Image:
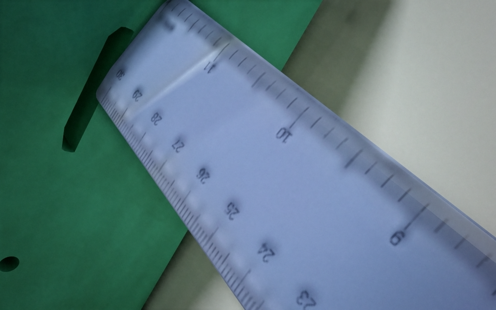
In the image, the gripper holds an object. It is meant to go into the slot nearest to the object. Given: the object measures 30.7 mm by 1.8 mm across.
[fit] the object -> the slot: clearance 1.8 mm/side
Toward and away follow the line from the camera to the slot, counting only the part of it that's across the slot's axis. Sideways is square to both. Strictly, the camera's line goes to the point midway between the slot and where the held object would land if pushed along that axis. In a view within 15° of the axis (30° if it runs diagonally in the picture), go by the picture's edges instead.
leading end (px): (132, 43)
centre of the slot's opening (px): (93, 91)
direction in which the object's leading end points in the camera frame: [-0.51, -0.53, 0.67]
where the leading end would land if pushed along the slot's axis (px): (129, 40)
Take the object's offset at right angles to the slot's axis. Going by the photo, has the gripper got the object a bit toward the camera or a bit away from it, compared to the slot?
A bit toward the camera, 4.3 mm.
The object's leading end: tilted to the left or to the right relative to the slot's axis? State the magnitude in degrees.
1° right
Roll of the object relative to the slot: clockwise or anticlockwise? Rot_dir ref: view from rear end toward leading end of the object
clockwise
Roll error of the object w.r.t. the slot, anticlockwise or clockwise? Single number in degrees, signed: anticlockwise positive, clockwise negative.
-12
